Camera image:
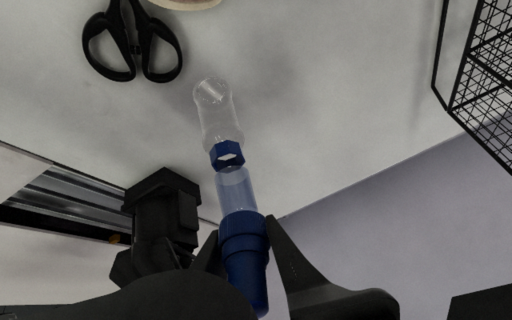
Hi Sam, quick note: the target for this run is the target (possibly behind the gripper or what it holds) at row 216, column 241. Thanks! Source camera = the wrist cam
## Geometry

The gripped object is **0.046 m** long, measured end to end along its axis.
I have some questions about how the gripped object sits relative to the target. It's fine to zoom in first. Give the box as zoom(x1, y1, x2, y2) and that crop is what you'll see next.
zoom(190, 180, 320, 310)
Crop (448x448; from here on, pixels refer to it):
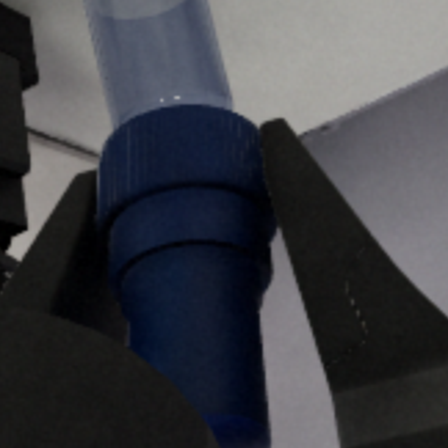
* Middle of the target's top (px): (175, 124)
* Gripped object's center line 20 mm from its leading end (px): (191, 271)
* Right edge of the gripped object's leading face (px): (269, 147)
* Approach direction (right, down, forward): [-0.25, -0.77, 0.58]
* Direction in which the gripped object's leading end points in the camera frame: [-0.08, -0.62, 0.78]
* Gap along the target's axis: 5.5 mm
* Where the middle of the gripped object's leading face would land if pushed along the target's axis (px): (177, 128)
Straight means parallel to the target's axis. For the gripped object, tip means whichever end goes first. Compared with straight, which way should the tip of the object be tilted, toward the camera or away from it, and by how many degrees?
Toward the camera, 15.1°
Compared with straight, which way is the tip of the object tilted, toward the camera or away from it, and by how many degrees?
Away from the camera, 15.1°
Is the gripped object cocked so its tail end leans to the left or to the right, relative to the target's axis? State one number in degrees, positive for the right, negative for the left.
-8.1
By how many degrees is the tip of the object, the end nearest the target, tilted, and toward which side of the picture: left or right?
8.1° to the right
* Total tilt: 17.1°
